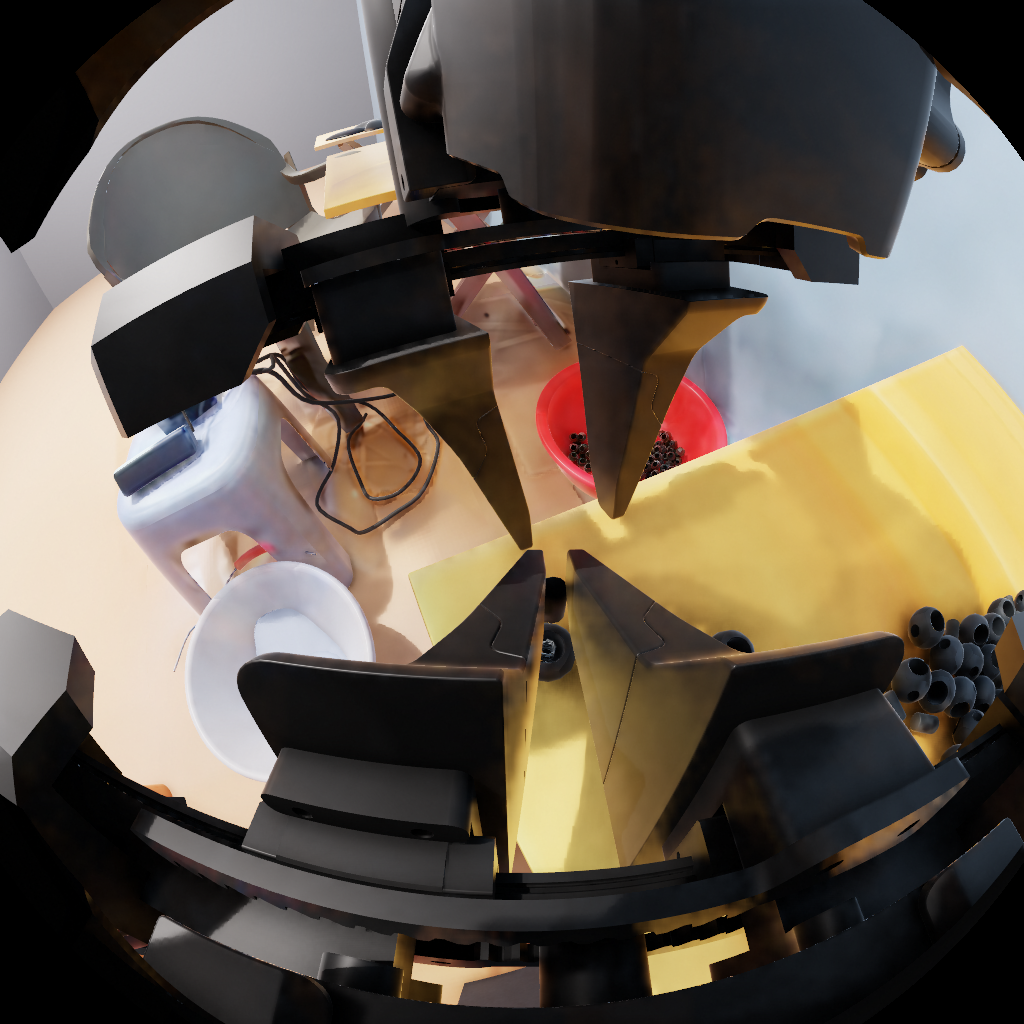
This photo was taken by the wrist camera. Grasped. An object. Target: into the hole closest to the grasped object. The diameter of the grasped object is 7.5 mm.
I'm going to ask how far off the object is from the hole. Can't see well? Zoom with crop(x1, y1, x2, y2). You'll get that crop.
crop(460, 530, 620, 690)
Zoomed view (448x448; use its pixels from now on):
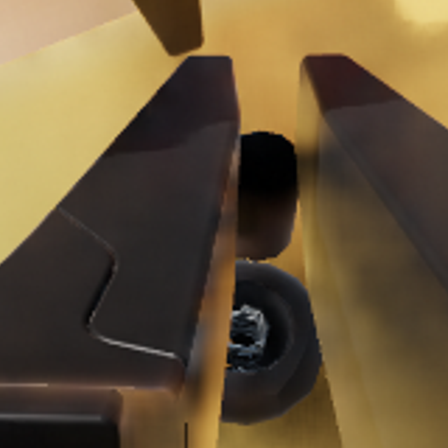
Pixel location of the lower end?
(255, 231)
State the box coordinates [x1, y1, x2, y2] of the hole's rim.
[201, 283, 290, 370]
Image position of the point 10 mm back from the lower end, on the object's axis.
(261, 176)
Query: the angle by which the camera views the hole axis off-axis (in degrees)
14
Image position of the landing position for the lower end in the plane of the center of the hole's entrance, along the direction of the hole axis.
(253, 241)
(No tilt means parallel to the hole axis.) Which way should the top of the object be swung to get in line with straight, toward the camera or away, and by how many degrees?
Toward the camera, 13°
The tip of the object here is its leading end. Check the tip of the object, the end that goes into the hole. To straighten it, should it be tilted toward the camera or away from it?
Away from it
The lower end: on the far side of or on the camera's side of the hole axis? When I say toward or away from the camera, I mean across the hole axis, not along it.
far side
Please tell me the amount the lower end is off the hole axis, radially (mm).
9.2
